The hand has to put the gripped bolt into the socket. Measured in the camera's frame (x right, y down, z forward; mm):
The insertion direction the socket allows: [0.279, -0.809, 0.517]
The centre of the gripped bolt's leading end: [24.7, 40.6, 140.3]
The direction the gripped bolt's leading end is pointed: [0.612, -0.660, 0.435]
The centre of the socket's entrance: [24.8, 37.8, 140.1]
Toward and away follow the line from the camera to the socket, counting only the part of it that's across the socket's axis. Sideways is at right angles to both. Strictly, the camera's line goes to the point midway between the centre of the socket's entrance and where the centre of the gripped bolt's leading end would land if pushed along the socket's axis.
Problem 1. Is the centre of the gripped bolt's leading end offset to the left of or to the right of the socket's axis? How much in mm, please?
right, 0.5 mm
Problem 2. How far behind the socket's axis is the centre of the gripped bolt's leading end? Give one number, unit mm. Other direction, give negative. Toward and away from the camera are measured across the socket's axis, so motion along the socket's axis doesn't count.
1.7
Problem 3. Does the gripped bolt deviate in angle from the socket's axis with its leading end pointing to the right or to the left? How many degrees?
right, 21°
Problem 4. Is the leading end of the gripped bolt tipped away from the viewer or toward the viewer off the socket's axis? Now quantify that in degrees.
away, 3°
